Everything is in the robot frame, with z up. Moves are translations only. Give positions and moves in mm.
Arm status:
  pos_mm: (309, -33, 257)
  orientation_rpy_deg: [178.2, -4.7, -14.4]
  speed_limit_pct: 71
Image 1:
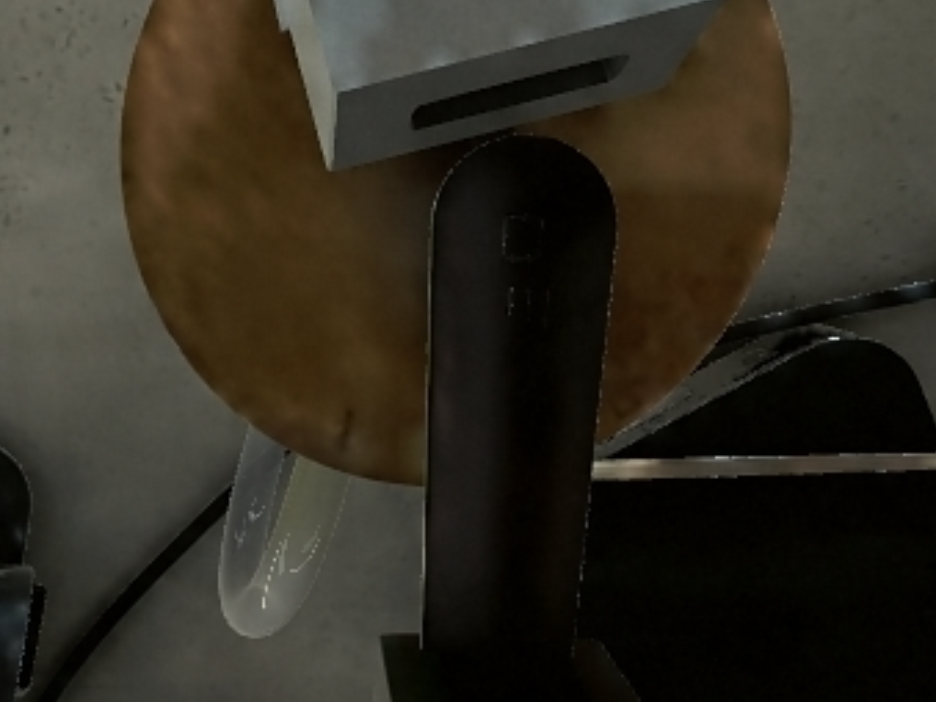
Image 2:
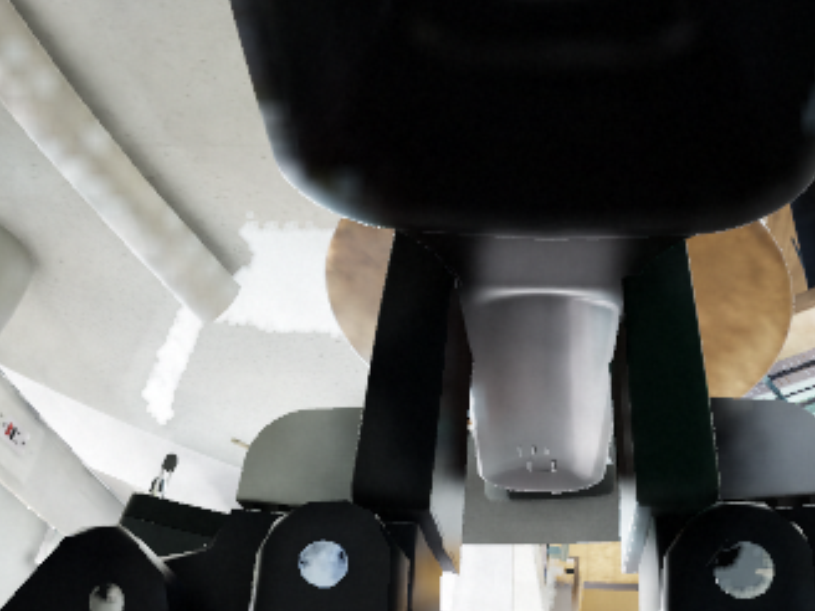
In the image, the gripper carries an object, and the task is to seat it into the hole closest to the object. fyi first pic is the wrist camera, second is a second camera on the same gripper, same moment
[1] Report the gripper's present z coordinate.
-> 257 mm
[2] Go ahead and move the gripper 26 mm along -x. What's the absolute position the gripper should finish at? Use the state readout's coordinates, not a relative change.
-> (283, -33, 257)
